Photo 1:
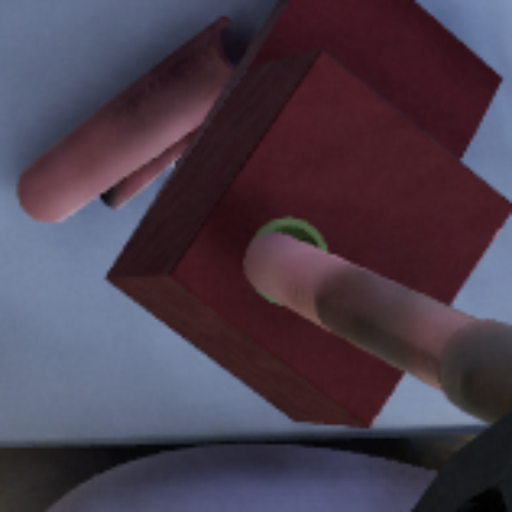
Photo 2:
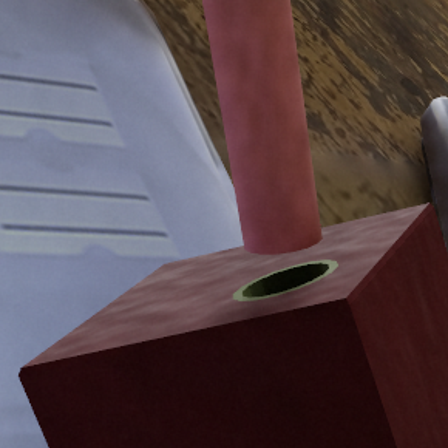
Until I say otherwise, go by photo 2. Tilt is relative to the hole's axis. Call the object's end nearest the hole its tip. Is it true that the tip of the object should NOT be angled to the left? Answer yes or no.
yes
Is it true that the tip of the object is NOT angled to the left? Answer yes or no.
no
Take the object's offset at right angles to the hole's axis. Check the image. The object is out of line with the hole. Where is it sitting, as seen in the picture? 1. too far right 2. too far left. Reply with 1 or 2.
1
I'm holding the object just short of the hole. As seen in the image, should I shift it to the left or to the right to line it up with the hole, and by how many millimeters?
To the left, 0.7 mm
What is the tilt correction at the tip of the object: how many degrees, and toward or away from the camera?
5.6° toward the camera
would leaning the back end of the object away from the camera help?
yes
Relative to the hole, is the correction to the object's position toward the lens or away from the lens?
Away from the lens
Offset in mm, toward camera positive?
3.1 mm
